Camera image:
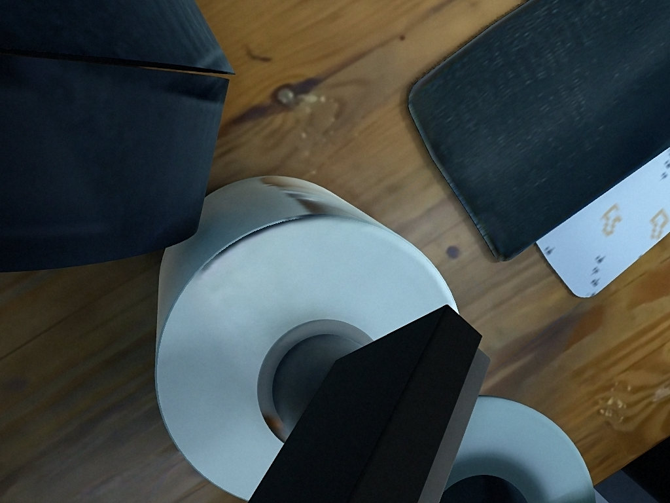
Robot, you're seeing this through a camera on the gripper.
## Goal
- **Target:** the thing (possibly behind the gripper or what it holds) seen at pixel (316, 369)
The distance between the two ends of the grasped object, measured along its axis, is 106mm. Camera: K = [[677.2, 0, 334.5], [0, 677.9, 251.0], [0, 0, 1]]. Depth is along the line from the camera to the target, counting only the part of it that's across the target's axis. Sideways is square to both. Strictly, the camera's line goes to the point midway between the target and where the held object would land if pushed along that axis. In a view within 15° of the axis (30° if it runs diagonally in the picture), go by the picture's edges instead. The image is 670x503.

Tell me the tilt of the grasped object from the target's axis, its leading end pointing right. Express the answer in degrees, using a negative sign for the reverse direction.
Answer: -6

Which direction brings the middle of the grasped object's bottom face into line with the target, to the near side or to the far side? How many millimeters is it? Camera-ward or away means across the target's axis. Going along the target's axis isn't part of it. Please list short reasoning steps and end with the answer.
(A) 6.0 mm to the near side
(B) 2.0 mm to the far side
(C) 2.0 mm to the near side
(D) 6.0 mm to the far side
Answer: Leading end at (323, 385), target at (316, 369)
Gap along the axis ≈ 24.6 mm
Pushed straight on, it lands at (309, 355)
Its miss has a component of 16.3 px to the near side
Scale that way ≈ 2.73 px/mm
Offset = 16.3 / 2.73 = 6.0 mm
Answer: D

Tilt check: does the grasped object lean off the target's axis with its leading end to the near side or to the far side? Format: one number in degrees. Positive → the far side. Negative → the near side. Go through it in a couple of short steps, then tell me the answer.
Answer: Leading end at (323, 385)
50 mm back along its center line: (370, 430)
If it were straight, that would be at (366, 476)
The difference has a component of 36.0 px to the near side
At about 3.81 px/mm, that's 36.0 / 3.81 = 9.4 mm
Its tail end leans asin(9.4 / 50) = 11° that way, so its leading end points to the far side
Answer: 11
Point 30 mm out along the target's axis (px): (335, 409)
